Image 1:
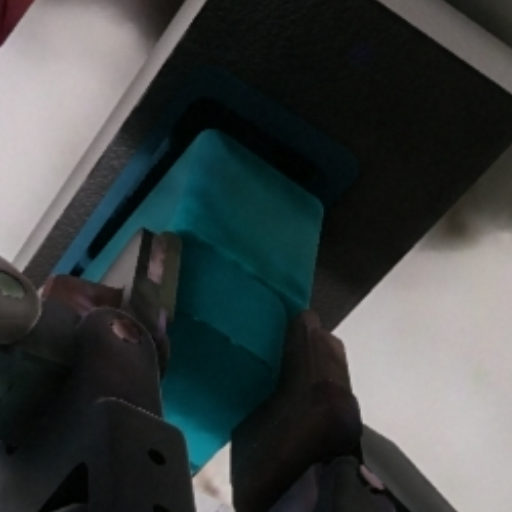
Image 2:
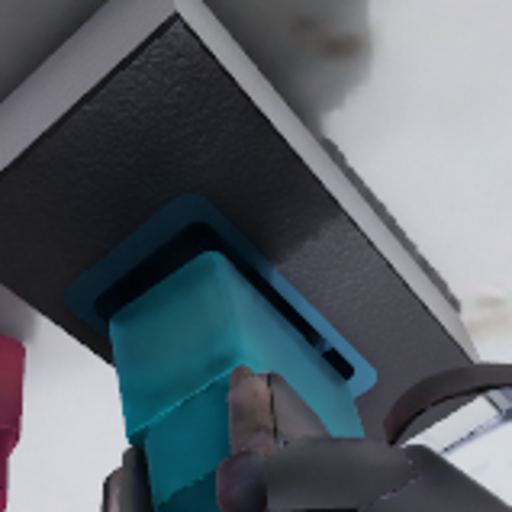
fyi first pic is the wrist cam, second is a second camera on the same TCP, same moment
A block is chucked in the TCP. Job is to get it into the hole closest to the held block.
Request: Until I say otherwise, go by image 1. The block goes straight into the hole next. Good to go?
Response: Not yet. Swing the block's tail end 3° to the right and 3° toward the viewer, pivoting on its leading end. Turn it 3° anticlockwise, as seen from its tail end. Then guide it straight in.

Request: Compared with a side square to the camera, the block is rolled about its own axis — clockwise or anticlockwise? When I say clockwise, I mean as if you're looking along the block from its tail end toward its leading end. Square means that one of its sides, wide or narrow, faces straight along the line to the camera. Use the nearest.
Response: Clockwise
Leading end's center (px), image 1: [186, 257]
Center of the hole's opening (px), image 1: [186, 240]
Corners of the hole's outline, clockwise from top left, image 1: [200, 89], [336, 176], [174, 366], [51, 297]
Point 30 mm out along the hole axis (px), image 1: [171, 316]
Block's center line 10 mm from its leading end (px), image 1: [178, 283]
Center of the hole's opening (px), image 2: [231, 341]
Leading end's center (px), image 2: [237, 357]
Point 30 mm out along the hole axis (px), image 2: [250, 422]
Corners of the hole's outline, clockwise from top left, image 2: [85, 305], [199, 214], [359, 373], [257, 441]
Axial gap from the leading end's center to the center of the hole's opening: 7.0 mm
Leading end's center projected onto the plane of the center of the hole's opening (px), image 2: [233, 339]
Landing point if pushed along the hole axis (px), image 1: [189, 241]

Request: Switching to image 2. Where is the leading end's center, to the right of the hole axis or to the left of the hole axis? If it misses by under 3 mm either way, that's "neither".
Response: neither
